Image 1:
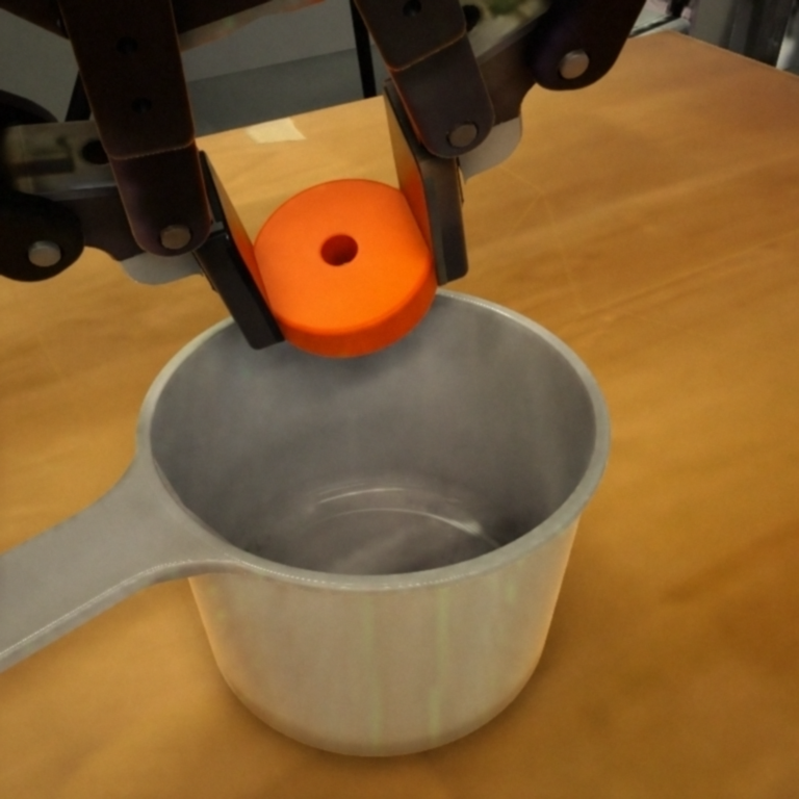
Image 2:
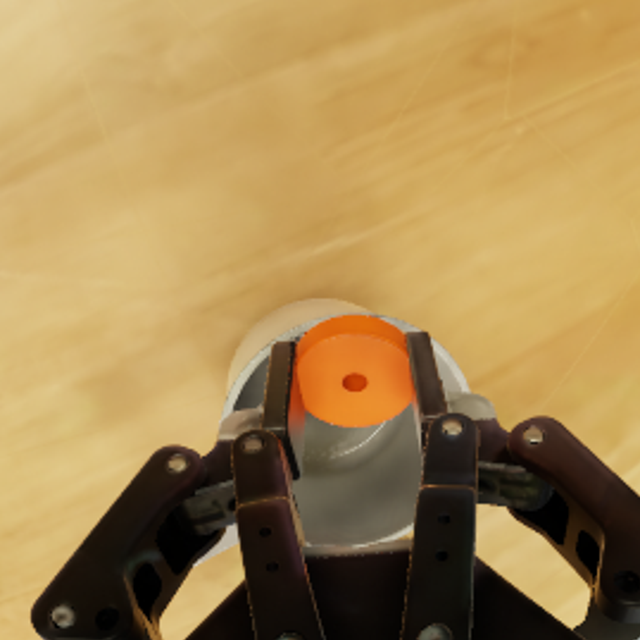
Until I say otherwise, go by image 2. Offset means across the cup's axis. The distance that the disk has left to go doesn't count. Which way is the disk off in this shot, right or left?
It's off to the left.
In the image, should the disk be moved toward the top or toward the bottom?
Bottom
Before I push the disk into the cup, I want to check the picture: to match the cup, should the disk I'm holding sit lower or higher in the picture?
lower
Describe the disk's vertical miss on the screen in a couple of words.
Too far up
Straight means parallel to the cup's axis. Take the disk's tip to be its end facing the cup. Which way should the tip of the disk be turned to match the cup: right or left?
Left
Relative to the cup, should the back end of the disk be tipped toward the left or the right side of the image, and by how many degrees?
Toward the right side, 12 degrees
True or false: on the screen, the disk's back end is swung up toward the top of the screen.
False
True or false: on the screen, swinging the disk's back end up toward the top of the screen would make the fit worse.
False
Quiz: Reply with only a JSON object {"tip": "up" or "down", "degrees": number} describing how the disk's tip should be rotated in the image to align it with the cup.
{"tip": "down", "degrees": 23}
